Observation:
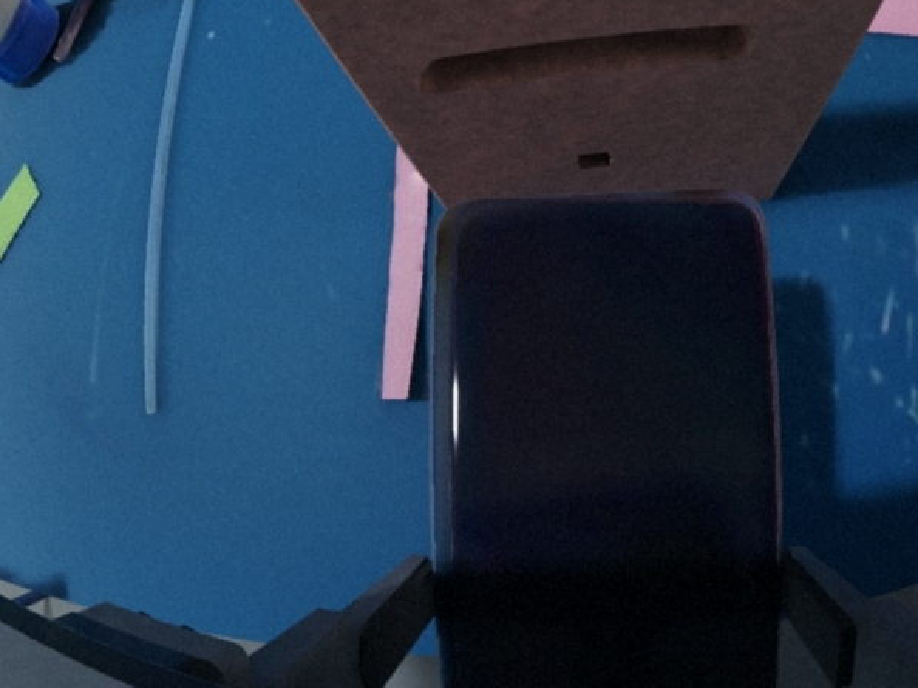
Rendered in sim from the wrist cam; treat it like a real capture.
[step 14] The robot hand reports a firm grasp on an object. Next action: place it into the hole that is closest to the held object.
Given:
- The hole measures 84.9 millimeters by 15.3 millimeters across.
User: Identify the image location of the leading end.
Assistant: (599,193)
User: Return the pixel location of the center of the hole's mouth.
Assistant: (584,56)
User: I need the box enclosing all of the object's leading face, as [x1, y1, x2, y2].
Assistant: [457, 186, 738, 202]
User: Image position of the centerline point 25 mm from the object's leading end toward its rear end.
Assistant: (601,296)
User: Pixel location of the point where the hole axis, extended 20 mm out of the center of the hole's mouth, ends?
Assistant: (592,128)
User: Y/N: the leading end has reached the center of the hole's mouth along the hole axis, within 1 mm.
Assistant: No
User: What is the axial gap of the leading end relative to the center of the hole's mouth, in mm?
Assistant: 31
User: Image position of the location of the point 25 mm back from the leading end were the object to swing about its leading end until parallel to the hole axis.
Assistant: (611,295)
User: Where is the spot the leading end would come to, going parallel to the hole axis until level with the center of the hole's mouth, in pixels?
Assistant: (585,84)
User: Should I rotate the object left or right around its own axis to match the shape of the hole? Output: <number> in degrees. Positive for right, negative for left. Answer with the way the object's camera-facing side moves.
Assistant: -0.6
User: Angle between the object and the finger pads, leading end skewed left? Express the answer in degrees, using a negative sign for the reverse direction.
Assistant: -0.1
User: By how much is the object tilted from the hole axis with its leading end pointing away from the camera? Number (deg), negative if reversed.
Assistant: -0.8
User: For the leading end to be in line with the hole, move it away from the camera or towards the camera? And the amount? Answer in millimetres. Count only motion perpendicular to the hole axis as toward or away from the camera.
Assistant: 13 mm towards
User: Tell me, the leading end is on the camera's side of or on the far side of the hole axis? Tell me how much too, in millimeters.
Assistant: 13 mm to the far side
